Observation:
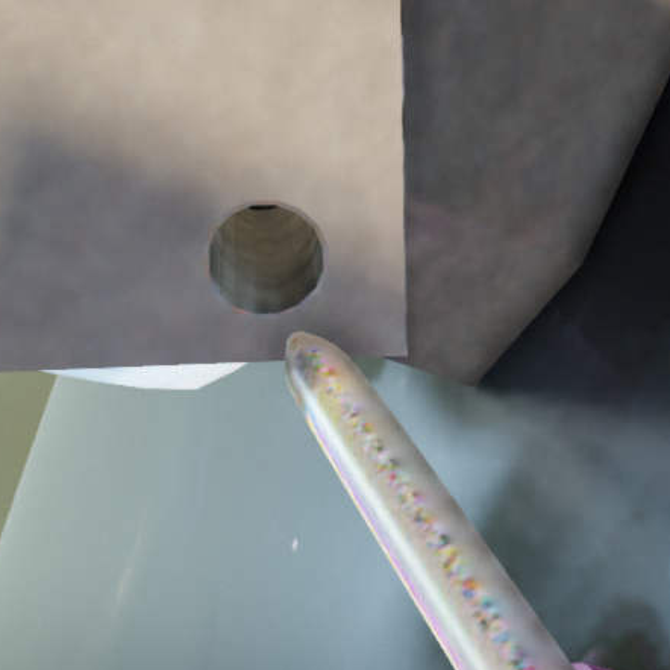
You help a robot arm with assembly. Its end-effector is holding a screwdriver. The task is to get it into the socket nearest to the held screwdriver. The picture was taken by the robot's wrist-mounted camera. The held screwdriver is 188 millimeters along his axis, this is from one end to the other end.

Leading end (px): (296, 338)
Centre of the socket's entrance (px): (265, 260)
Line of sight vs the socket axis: 18°
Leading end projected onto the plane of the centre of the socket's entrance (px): (288, 251)
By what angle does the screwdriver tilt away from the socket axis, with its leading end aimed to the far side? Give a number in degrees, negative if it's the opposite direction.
-11
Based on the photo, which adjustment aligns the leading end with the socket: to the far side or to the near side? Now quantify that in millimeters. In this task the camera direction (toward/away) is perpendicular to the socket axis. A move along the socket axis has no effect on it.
0.5 mm to the far side
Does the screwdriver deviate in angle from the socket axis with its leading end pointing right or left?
Left
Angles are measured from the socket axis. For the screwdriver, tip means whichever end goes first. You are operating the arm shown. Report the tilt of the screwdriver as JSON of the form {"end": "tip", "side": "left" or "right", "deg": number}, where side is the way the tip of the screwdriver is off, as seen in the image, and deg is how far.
{"end": "tip", "side": "left", "deg": 15}
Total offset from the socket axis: 1.6 mm
